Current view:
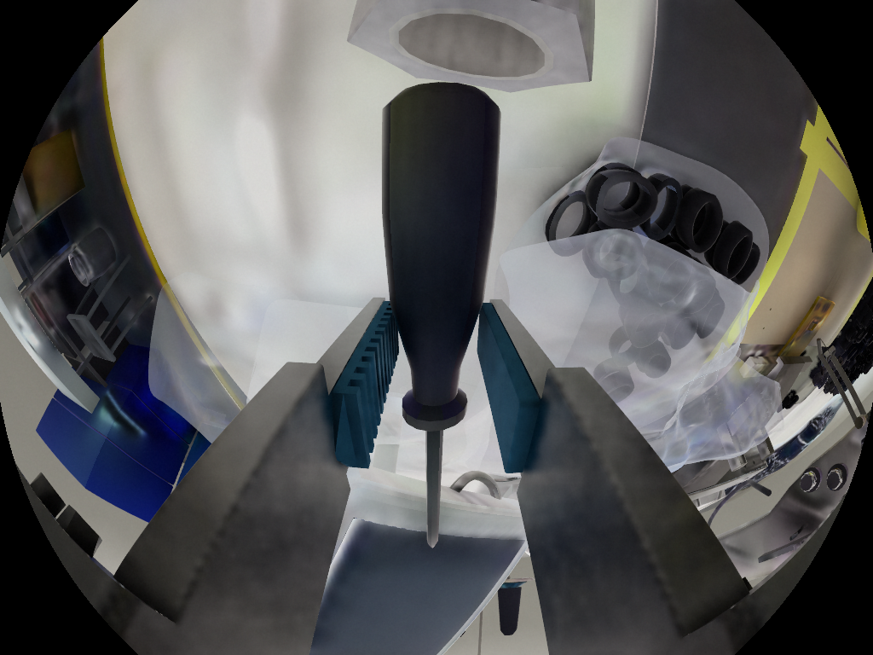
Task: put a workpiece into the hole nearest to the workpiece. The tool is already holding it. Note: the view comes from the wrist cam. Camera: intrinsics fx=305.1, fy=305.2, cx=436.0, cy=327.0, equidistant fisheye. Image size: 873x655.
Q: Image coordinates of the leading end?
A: (444, 94)

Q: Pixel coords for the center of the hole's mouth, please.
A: (472, 49)

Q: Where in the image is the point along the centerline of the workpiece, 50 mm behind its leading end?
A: (440, 289)

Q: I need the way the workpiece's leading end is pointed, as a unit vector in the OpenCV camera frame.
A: [0.02, -0.91, -0.41]

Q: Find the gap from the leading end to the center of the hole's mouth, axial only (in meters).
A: 0.011 m

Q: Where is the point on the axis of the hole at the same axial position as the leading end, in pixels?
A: (466, 89)

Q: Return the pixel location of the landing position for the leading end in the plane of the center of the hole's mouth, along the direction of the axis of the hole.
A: (450, 57)

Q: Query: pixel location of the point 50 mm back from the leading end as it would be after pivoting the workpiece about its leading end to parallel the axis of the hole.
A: (417, 287)

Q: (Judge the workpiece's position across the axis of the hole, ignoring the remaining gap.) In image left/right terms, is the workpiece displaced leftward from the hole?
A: Yes

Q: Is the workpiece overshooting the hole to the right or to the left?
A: left

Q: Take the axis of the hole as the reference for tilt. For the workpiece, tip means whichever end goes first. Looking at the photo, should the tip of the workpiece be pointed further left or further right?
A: It should be pointed further right.

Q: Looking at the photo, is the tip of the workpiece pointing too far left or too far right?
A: It's pointing too far left.

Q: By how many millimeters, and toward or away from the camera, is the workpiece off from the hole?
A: 6 mm away from the camera.

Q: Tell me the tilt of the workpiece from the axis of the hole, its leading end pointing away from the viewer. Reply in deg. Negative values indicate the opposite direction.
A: 1
